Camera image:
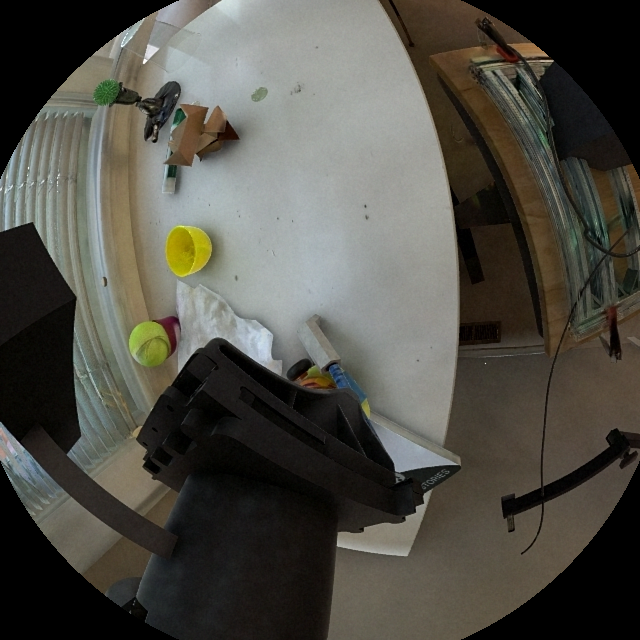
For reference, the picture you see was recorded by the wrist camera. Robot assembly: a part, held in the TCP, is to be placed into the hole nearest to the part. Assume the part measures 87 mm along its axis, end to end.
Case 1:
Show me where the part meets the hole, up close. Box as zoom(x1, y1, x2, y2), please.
zoom(270, 330, 370, 430)
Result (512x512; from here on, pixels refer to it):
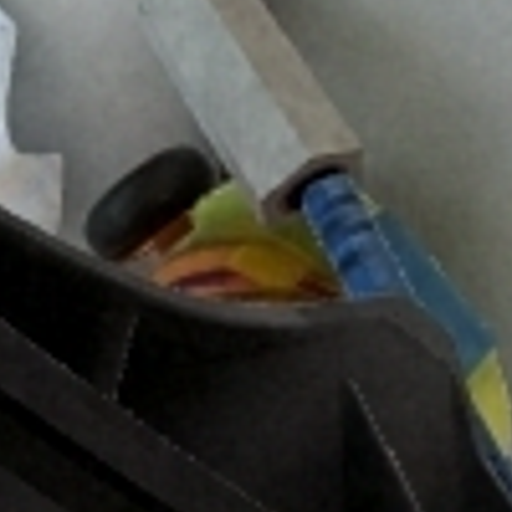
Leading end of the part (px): (326, 191)
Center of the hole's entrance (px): (312, 189)
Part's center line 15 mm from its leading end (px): (366, 267)
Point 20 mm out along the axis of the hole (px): (379, 290)
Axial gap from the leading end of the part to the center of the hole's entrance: 1.6 mm
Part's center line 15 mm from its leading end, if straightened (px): (375, 266)
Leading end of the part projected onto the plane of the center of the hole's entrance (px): (321, 183)
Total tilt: 7°
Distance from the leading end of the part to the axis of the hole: 1.5 mm
